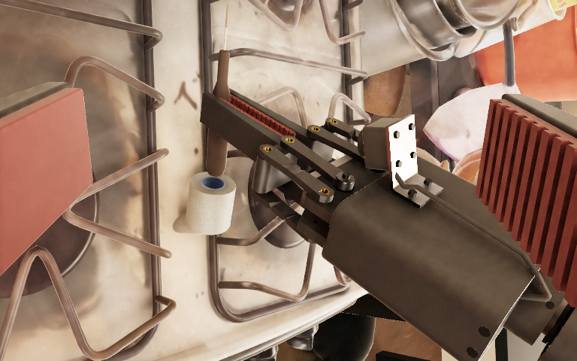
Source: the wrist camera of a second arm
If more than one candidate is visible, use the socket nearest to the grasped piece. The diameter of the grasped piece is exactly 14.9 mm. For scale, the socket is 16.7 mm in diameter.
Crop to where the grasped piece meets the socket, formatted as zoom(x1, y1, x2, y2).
zoom(160, 110, 260, 210)
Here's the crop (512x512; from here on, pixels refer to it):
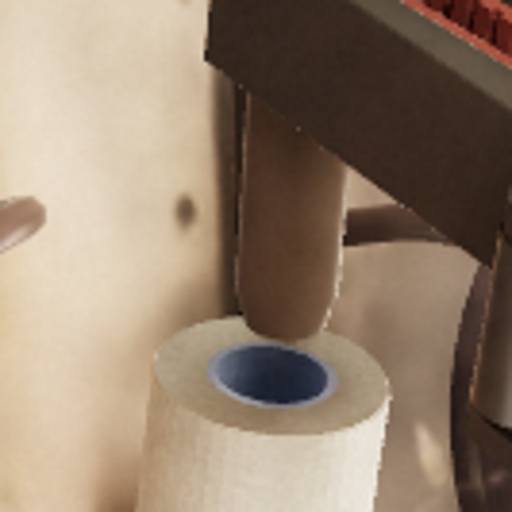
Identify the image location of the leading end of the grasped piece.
[284, 325]
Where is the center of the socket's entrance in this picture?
[272, 374]
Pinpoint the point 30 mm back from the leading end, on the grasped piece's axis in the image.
[297, 143]
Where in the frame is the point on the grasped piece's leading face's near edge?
[281, 347]
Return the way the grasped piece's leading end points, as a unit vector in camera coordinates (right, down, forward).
[-0.13, 0.85, 0.50]
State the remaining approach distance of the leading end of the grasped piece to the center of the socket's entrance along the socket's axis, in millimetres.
10 mm
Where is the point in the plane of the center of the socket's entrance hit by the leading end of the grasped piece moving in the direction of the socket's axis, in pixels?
[276, 383]
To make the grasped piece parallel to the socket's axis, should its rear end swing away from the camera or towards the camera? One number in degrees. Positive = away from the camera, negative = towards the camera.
1.4
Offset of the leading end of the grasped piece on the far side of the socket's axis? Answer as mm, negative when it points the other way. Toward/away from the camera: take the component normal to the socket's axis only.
-2
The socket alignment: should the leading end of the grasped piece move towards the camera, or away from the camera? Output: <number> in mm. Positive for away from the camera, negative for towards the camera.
2
